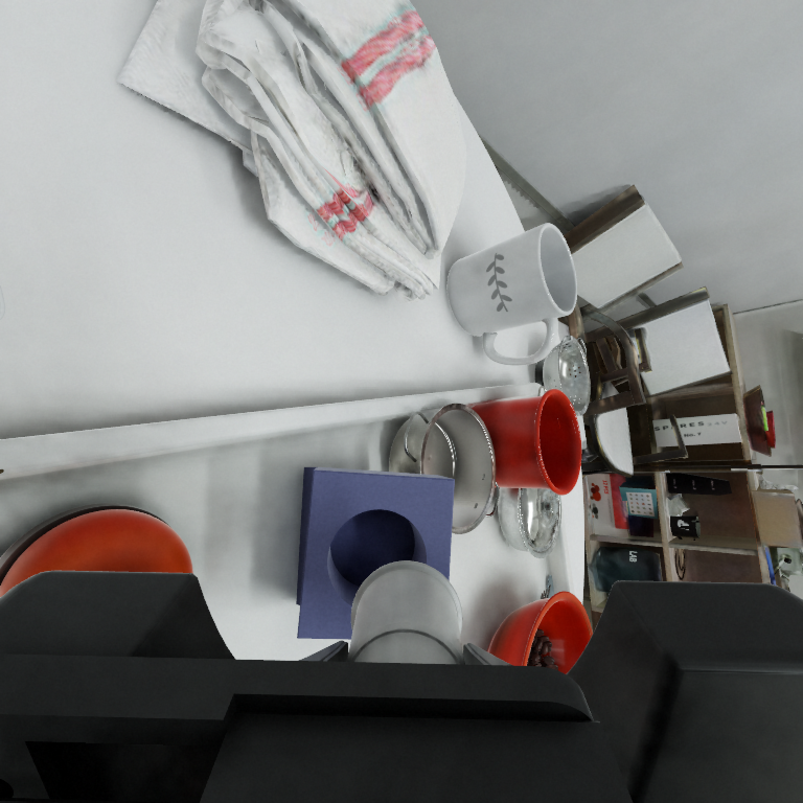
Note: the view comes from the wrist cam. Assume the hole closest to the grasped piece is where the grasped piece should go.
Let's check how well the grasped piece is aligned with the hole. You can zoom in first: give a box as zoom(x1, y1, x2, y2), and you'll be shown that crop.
zoom(260, 460, 560, 760)
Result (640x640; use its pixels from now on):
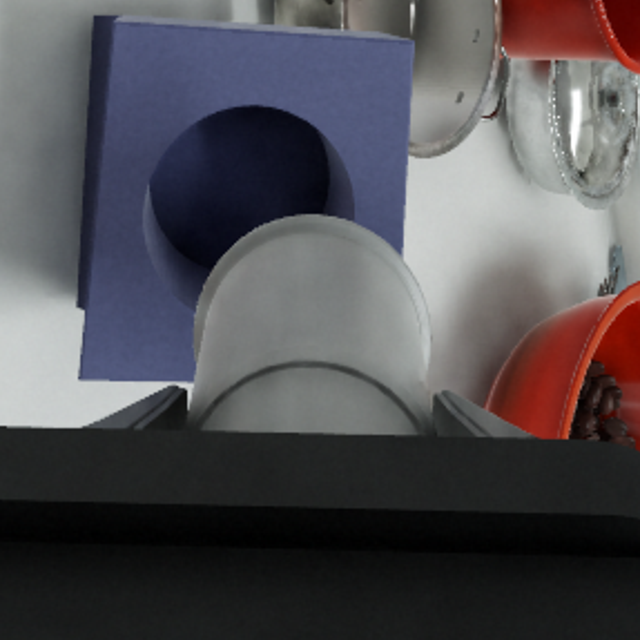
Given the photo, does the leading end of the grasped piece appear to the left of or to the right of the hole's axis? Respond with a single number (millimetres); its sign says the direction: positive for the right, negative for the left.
+4
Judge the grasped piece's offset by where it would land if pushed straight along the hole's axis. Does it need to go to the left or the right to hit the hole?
left
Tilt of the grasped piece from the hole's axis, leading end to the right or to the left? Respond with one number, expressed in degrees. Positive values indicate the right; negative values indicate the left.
+9.4
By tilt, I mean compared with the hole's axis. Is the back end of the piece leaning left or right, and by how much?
Left, 9.4°
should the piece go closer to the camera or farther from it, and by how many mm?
closer to the camera, 16 mm
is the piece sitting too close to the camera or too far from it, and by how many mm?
too far from the camera, 16 mm
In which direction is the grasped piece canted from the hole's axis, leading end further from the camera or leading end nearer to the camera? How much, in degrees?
Nearer, 0.9°
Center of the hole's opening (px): [250, 213]
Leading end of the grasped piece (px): [312, 332]
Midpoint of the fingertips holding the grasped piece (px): [303, 412]
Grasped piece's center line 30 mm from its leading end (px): [310, 415]
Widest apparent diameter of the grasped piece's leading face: 241 px
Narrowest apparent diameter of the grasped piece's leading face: 233 px
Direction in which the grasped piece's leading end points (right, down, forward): [0.02, 0.05, 1.00]
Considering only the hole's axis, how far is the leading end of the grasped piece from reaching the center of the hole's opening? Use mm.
Unclear when looking along the axis: roughly 23 to 47 mm. A look from the side would help.
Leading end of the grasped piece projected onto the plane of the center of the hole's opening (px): [290, 272]
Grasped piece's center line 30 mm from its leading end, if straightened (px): [337, 401]
